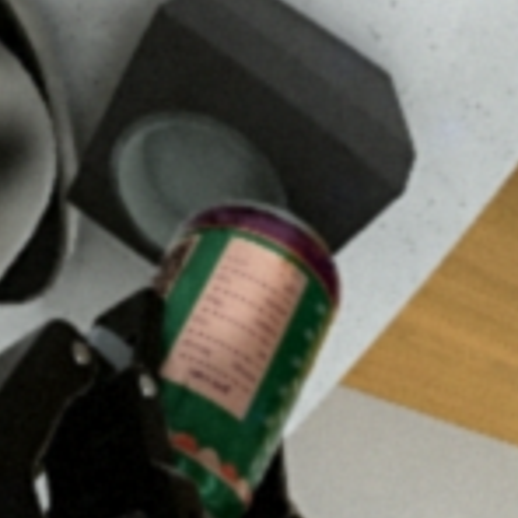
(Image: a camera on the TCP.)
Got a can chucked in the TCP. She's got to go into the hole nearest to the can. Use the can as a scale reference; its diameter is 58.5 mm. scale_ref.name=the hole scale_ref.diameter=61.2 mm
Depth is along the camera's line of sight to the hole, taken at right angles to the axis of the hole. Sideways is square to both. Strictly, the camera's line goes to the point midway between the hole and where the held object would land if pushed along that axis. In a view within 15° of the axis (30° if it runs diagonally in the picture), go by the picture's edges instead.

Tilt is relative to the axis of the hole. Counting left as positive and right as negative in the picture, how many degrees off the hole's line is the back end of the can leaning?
-3°
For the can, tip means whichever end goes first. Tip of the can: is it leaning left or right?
Left.
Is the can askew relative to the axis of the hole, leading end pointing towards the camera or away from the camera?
Towards
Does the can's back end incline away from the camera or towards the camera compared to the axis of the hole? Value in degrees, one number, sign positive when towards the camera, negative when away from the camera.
-7
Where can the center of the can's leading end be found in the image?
(263, 258)
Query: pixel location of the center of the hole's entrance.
(194, 199)
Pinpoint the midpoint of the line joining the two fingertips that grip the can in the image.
(194, 363)
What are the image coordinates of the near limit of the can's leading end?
(299, 216)
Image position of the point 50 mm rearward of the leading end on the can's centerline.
(201, 380)
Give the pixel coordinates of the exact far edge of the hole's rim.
(165, 250)
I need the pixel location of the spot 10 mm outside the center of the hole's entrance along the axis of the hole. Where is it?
(182, 215)
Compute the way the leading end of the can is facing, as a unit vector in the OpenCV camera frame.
[0.42, -0.75, 0.51]
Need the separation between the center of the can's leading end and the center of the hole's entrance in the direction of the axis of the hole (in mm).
10.2 mm
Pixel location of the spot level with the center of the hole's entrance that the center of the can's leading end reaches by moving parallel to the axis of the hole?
(273, 240)
